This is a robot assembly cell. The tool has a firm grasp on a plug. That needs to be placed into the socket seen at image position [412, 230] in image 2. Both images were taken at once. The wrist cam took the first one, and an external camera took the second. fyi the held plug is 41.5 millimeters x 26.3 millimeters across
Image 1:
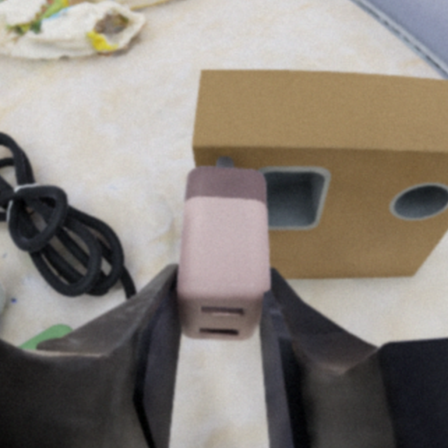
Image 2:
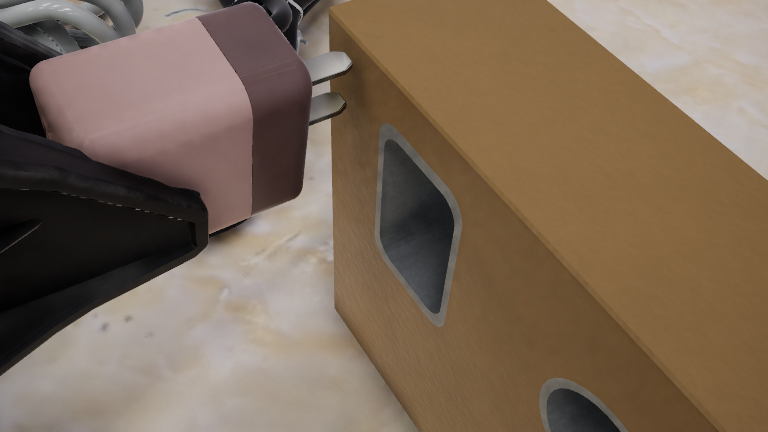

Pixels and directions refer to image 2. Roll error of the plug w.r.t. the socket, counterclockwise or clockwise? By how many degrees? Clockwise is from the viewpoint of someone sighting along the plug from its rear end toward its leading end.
7° clockwise
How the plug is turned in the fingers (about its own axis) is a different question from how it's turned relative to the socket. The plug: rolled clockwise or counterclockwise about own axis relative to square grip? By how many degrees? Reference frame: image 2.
5° clockwise
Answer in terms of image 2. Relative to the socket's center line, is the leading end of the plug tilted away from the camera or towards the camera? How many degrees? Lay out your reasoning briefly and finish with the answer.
Leading end at (345, 80)
50 mm back along its center line: (127, 157)
If it were straight, that would be at (128, 163)
The difference has a component of 2.0 px towards the camera
At about 0.81 px/mm, that's 2.0 / 0.81 = 2.5 mm
Its rear end leans asin(2.5 / 50) = 3° that way, so its leading end points away from the camera
So: 3° away
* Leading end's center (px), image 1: (223, 168)
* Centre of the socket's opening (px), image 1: (289, 201)
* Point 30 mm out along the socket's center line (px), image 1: (292, 263)
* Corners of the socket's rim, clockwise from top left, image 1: (259, 171), (326, 172), (313, 226), (257, 226)
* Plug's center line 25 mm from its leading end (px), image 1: (222, 222)
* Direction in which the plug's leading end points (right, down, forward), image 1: [-0.02, -0.82, 0.57]
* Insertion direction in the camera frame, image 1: [0.00, -0.85, 0.53]
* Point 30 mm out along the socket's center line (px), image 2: (297, 286)
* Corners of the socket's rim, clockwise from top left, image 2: (385, 128), (457, 211), (437, 322), (378, 245)
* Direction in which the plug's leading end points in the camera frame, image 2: [0.83, -0.37, 0.41]
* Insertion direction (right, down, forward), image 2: [0.85, -0.39, 0.36]
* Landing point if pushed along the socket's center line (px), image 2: (353, 77)
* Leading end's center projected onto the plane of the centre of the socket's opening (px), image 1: (224, 164)
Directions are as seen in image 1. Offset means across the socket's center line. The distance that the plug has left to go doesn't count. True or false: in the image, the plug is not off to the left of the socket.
False
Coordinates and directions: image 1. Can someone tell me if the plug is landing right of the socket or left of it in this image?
It's landing left of it.
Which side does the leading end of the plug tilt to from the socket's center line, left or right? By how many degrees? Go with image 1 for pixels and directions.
1° left
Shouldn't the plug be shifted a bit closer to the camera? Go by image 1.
No
